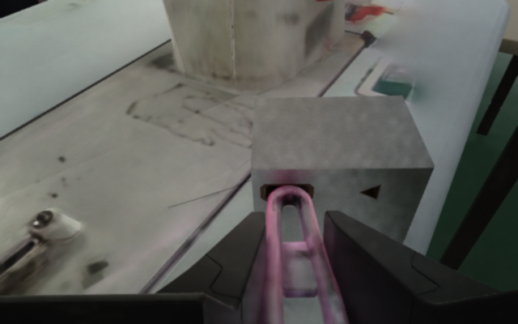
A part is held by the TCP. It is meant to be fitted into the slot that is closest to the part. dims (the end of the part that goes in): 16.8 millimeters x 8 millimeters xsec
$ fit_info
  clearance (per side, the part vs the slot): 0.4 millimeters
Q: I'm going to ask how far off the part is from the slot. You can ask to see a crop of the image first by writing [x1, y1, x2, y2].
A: [160, 114, 370, 324]
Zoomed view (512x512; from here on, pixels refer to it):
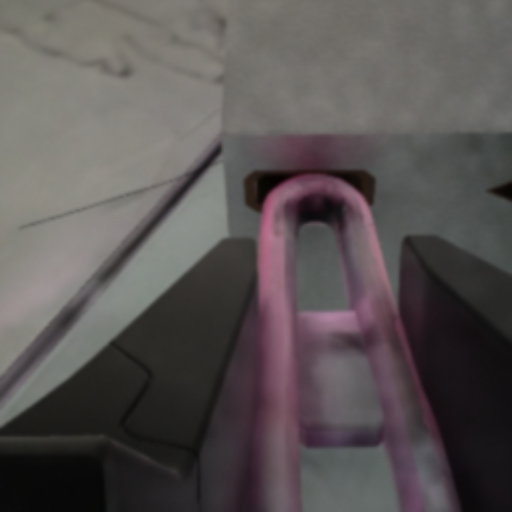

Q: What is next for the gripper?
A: Swing the part's tail end 2° left and 20° to the far side, pivoting on its leading end. Shift the part 1.8 mm to the far side. Then slide it straight in.

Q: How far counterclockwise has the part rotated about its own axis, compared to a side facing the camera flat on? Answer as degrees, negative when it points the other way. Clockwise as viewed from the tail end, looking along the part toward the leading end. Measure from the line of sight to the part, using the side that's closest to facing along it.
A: -6

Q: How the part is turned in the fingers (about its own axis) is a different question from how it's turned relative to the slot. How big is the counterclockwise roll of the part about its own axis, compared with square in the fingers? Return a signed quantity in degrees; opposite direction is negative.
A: 1

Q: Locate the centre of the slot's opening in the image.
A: [309, 192]

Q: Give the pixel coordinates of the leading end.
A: [312, 190]

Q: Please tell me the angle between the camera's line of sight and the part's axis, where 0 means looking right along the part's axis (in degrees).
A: 29°

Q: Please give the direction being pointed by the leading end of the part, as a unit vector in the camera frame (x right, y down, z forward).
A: [0.01, -0.41, 0.91]

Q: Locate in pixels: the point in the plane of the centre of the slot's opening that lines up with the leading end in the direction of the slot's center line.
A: [311, 184]
